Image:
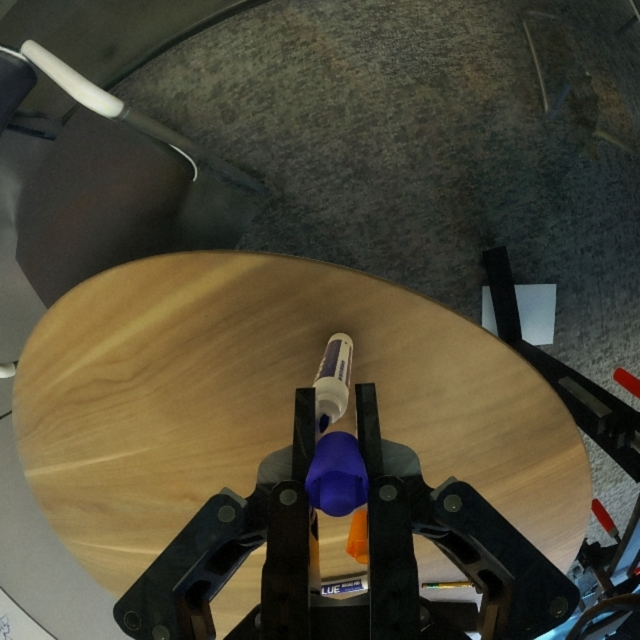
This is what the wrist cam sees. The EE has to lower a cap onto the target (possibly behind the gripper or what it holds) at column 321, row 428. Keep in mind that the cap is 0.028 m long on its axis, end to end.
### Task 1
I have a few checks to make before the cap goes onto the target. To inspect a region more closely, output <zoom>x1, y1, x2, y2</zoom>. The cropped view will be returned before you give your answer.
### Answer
<zoom>280, 400, 390, 510</zoom>
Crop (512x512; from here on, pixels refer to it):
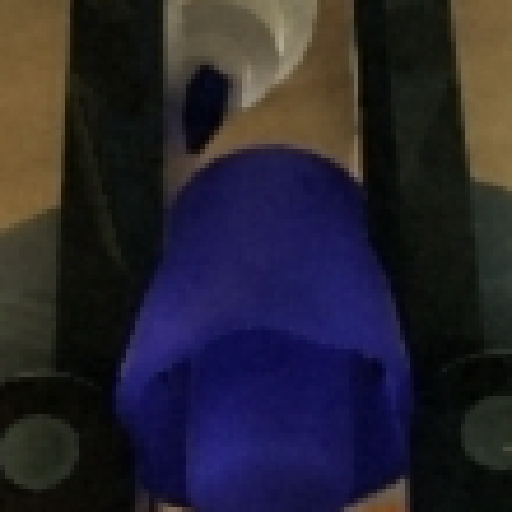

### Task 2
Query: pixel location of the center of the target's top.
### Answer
x=195, y=133

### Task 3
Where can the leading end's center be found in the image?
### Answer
x=272, y=230

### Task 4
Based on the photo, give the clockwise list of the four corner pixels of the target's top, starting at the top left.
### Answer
x=195, y=103, x=228, y=125, x=195, y=162, x=162, y=140

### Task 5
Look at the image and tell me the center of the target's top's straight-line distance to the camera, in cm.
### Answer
12.4 cm

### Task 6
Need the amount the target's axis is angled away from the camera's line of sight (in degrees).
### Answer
33

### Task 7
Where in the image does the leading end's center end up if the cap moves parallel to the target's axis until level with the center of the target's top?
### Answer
x=282, y=152

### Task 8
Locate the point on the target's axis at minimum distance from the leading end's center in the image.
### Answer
x=177, y=209

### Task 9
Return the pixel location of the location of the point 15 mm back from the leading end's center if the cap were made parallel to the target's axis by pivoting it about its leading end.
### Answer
x=255, y=356

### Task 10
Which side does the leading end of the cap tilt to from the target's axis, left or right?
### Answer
left

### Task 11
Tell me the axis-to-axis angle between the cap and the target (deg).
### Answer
4
